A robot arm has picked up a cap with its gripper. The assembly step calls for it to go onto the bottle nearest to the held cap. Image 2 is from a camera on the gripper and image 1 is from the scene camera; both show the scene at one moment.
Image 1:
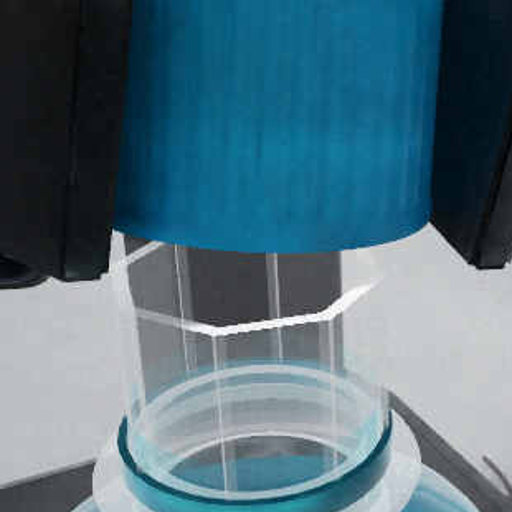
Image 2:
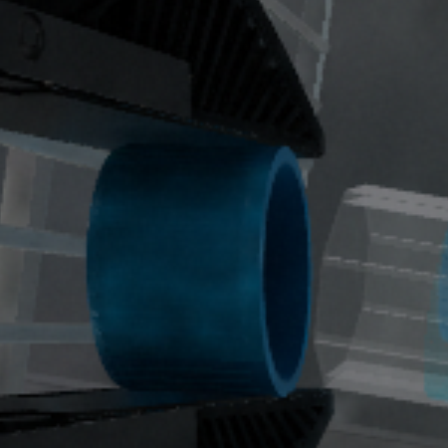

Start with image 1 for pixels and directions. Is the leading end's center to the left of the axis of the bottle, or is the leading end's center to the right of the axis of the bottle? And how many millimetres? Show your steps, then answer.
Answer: Leading end at (251, 201), bottle at (246, 270)
Gap along the axis ≈ 7.9 mm
Pushed straight on, it lands at (256, 283)
Its miss has a component of 9.4 px to the right
Scale that way ≈ 11.02 px/mm
Offset = 9.4 / 11.02 = 0.9 mm
Final answer: Right, 0.9 mm

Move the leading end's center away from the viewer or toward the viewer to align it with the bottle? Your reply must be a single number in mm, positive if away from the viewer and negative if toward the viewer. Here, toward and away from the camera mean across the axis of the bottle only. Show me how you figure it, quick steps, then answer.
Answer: Image 1: leading end at (251, 201), bottle at (246, 270)
Image 2: leading end at (288, 273), bottle at (344, 284)
Let g be the gap along the axis, d the offset away from image 1's camera, and s the offset to the right in image 1
s ≈ 0.9 mm
In image 1 it looks 5.9 mm out along the axis: 0.91 g + 0.41 d = 5.9
In image 2 it looks -0.3 mm across the axis (down is positive): 0.36 d + 0.93 s = -0.3
Solving: g = 7.9 mm, d = -3.2 mm
Final answer: 3.2

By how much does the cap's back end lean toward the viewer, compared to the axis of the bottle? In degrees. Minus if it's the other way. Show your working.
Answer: Leading end at (251, 201)
10 mm back along its center line: (256, 87)
If it were straight, that would be at (244, 89)
The difference has a component of 3.9 px away from the viewer
At about 3.24 px/mm, that's 3.9 / 3.24 = 1.2 mm
Its back end leans asin(1.2 / 10) = 7° that way, so its leading end points toward the viewer
Final answer: -7
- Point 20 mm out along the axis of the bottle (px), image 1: (232, 56)
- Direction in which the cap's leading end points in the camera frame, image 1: [-0.08, 0.95, 0.31]
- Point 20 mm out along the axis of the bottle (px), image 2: (184, 258)
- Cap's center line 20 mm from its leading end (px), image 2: (125, 269)
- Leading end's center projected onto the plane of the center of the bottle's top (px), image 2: (350, 283)
